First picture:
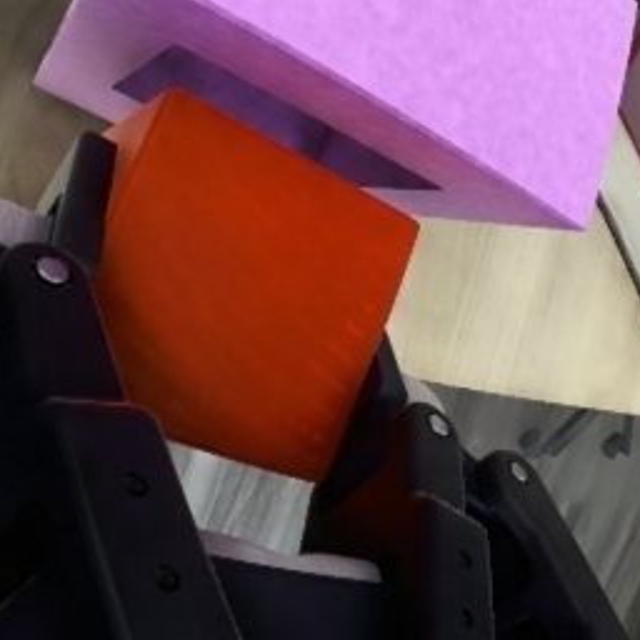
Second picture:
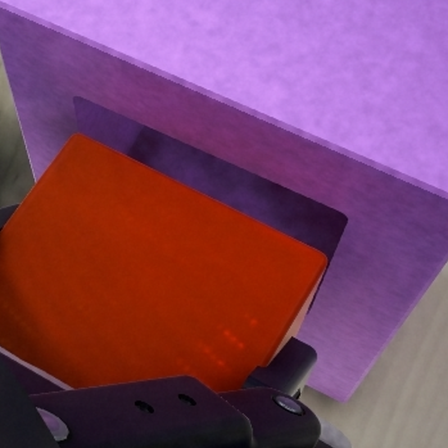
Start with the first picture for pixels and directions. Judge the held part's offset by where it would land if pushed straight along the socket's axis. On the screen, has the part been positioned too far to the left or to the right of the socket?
It has been positioned too far to the right.
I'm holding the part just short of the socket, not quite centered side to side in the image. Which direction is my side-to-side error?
Rightward.
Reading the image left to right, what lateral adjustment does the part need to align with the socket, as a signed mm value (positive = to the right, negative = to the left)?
-0.7 mm
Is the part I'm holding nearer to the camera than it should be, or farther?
It's farther than it should be.
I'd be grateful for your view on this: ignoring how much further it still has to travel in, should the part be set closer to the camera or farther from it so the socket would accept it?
closer
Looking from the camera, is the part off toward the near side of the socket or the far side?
Far side
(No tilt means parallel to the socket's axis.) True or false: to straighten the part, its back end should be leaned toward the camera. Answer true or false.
false
